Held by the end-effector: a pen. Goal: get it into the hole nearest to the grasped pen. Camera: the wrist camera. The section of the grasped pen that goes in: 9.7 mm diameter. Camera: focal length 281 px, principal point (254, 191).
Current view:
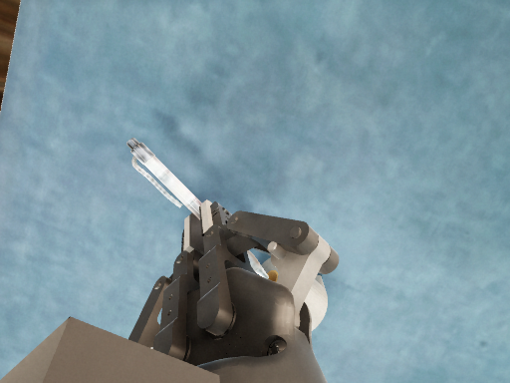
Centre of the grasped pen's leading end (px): (267, 278)
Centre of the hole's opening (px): (269, 279)
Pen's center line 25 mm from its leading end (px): (245, 256)
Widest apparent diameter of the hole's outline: 18 px
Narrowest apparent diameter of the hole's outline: 11 px
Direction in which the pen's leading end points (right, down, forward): [0.67, 0.72, 0.18]
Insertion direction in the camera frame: [0.67, 0.64, 0.38]
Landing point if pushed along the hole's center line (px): (269, 279)
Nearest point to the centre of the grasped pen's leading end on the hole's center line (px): (267, 278)
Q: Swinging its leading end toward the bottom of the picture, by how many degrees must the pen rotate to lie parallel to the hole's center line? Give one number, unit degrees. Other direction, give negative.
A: -6
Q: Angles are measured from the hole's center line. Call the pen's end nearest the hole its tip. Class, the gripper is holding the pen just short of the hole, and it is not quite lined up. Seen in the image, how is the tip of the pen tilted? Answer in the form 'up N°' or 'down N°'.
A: down 6°
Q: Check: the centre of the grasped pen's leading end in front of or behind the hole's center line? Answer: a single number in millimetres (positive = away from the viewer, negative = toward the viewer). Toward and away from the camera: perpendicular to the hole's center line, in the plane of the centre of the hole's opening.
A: 0.1
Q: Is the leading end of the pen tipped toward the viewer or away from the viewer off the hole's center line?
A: Toward
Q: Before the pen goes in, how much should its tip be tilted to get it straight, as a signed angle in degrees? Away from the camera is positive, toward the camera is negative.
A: +11°
